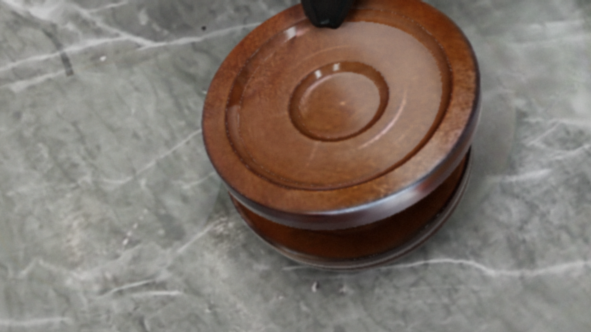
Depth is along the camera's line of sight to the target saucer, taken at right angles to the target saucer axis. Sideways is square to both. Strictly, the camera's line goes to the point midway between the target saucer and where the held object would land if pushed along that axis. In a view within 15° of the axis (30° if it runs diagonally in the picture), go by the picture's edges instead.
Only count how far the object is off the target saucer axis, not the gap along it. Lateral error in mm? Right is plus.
4.4 mm
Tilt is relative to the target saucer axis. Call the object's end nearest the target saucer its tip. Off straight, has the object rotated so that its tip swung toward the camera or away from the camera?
Toward the camera
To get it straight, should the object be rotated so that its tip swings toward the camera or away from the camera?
Away from the camera
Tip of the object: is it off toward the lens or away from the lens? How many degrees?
Toward the lens, 12°
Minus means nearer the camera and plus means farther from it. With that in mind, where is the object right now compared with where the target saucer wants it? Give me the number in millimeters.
-10.0 mm
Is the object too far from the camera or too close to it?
Too close to the camera, by 10.0 mm.
